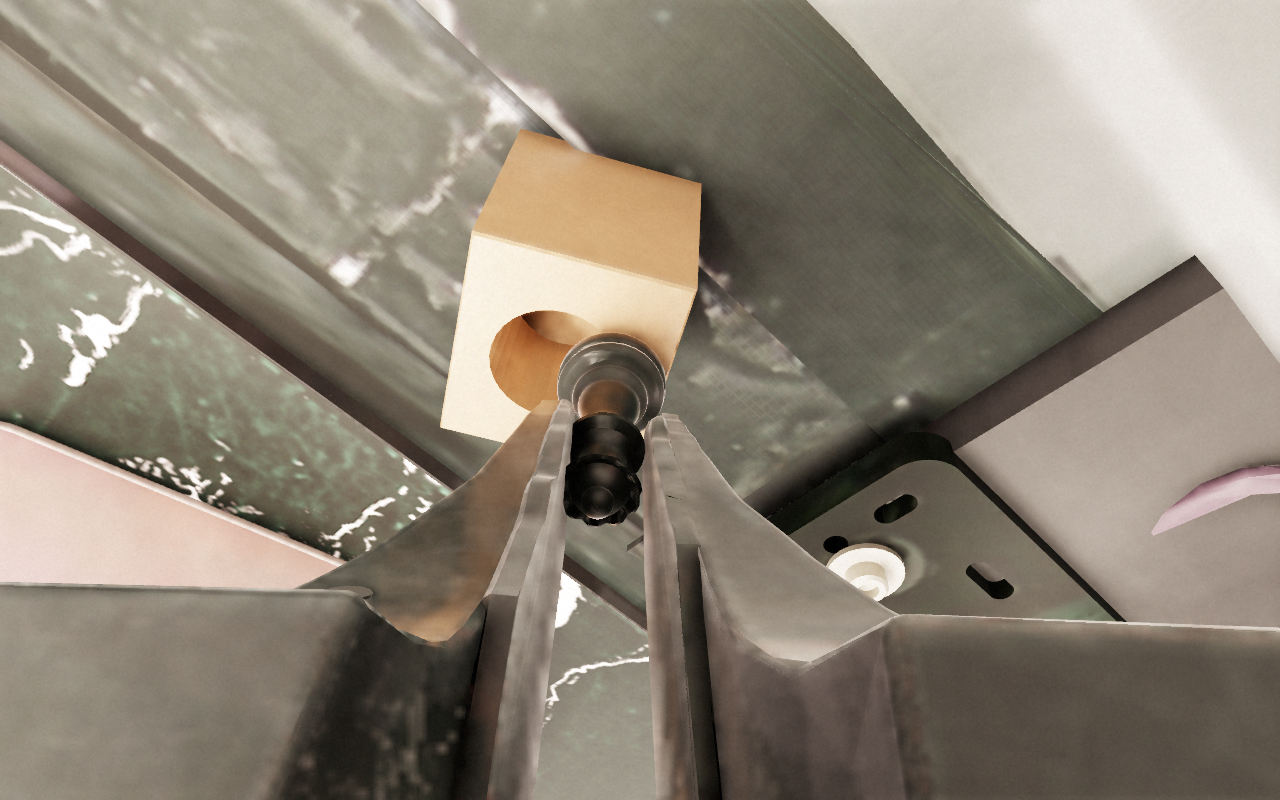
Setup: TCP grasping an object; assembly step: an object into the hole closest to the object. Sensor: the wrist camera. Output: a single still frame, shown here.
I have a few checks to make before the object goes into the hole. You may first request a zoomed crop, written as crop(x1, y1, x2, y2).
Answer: crop(370, 220, 860, 710)
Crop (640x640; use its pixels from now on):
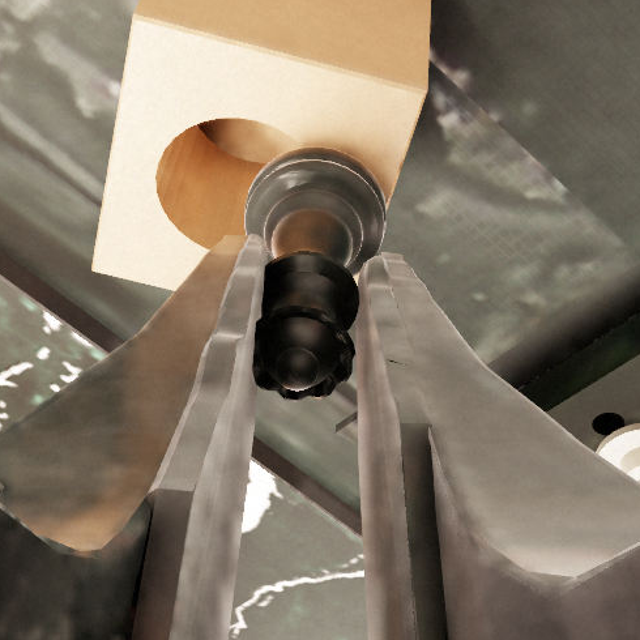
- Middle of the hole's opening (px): (239, 190)
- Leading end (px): (316, 209)
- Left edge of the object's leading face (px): (247, 195)
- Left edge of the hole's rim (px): (155, 173)
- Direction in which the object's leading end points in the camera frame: [0.03, -0.46, 0.89]
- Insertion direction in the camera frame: [0.07, -0.59, 0.80]
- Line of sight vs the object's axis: 26.1°
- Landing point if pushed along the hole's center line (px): (318, 198)
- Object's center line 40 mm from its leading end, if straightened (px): (282, 417)
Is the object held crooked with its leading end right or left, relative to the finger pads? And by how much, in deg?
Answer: Right, 1.8°
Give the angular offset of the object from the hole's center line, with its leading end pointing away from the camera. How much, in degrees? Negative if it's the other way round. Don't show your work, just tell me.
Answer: 9.6
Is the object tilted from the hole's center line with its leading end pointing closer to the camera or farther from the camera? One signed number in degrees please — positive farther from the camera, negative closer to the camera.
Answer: 9.6
